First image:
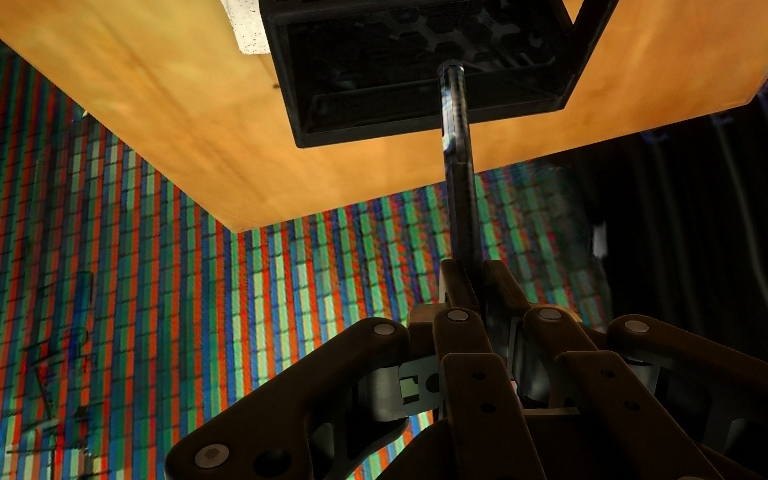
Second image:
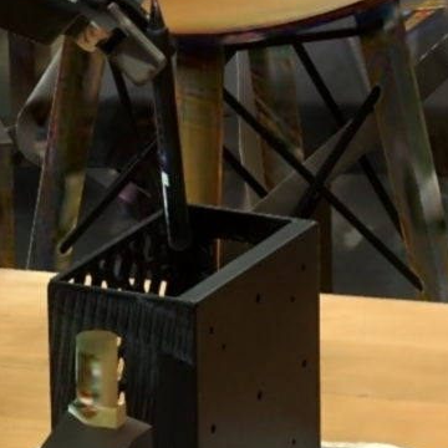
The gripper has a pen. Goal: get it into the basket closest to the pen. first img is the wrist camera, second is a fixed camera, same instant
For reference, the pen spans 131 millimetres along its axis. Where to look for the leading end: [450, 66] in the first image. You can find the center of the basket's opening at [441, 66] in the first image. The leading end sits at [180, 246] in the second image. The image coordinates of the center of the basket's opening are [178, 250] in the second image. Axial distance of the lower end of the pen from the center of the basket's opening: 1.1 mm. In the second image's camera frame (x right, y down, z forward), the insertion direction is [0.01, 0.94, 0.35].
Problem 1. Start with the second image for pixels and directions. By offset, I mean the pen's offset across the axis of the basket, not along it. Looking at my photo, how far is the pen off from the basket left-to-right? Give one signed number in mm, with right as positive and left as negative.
+1.2 mm

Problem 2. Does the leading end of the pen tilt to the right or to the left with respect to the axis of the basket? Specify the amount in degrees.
4° right

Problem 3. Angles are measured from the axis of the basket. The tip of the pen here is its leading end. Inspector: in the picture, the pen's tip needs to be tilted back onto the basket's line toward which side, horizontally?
Left

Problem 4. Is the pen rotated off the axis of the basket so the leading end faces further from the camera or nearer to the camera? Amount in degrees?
8° further

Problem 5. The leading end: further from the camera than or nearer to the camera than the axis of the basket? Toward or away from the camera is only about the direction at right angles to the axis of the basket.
Further

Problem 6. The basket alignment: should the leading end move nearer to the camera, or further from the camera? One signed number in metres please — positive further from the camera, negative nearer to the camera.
-0.0030
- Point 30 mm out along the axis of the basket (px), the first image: [459, 125]
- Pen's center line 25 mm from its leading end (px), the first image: [454, 116]
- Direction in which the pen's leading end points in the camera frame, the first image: [-0.02, -0.91, 0.41]
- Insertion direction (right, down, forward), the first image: [-0.18, -0.90, 0.40]
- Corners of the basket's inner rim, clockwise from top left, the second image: [57, 280], [179, 204], [294, 220], [176, 299]
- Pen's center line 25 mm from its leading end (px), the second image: [175, 199]
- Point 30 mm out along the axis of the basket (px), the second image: [176, 190]
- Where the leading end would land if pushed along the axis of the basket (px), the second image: [180, 248]
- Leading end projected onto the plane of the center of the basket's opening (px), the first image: [449, 64]

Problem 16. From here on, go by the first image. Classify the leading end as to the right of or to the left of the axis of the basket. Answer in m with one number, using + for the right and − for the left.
+0.0031
